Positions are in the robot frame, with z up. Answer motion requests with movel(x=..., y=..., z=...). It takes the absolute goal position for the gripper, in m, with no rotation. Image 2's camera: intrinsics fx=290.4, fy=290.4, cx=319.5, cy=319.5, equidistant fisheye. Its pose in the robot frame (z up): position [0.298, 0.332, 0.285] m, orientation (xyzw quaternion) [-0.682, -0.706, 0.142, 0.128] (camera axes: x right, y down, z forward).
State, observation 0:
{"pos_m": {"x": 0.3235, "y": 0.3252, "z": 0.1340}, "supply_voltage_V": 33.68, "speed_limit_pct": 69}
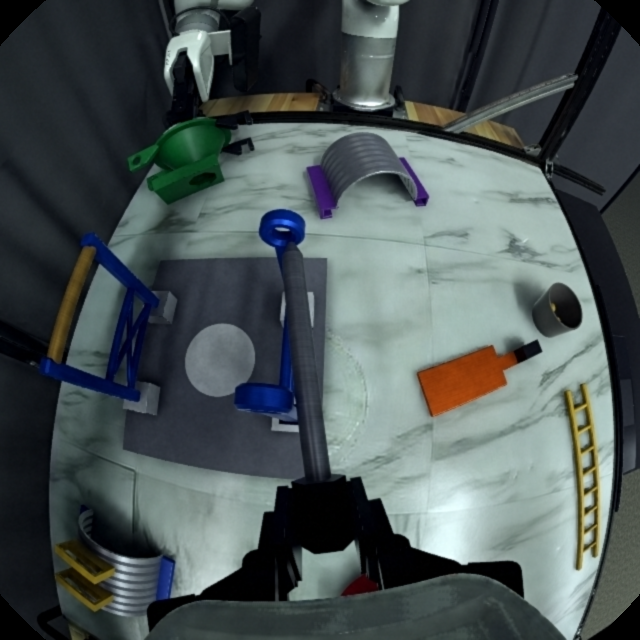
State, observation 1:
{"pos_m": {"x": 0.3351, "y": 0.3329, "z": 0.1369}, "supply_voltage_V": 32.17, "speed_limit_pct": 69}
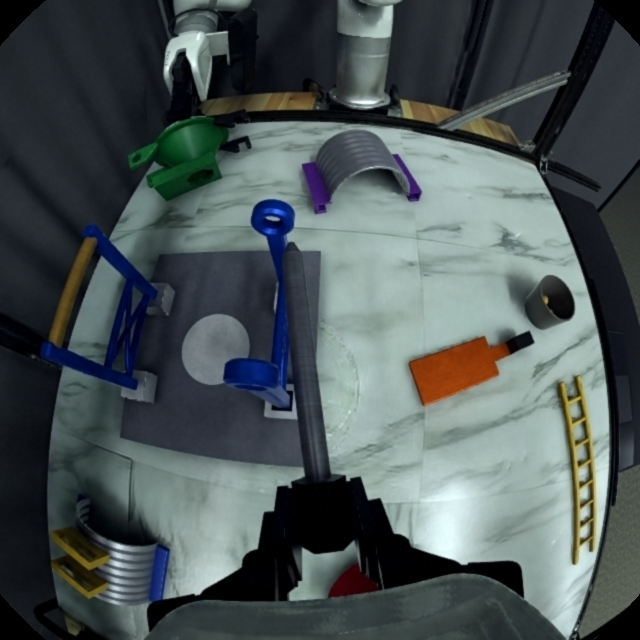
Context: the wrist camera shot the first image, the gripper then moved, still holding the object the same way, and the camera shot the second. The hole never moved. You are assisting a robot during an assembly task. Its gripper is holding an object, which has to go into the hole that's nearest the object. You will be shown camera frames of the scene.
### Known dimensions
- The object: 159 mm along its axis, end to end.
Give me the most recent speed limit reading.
69%

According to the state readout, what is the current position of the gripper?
{"x": 0.3351, "y": 0.3329, "z": 0.1369}
